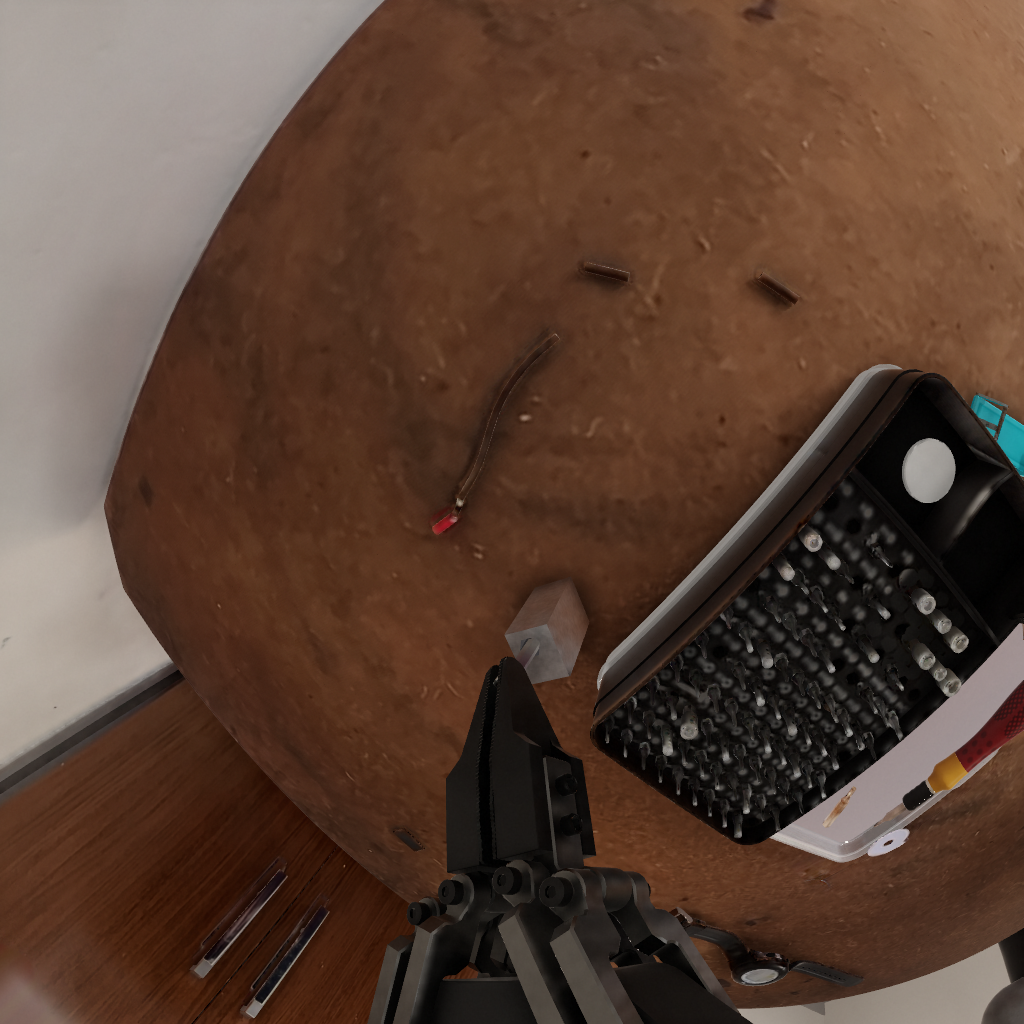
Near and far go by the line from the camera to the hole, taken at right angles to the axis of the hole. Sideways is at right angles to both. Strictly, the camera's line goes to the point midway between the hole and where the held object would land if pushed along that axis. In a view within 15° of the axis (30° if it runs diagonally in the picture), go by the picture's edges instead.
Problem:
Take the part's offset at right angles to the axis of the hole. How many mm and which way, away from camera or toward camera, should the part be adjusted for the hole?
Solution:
4 mm away from the camera.
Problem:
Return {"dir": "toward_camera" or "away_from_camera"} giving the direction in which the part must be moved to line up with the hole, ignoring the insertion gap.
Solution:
{"dir": "away_from_camera"}
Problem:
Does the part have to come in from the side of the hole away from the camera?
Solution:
No
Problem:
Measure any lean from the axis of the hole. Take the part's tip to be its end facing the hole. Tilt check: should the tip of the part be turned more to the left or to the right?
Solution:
left
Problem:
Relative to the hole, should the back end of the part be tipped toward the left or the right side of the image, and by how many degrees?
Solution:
Toward the right side, 3 degrees
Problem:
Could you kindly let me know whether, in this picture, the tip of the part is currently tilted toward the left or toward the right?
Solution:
The tip is tilted toward the right.
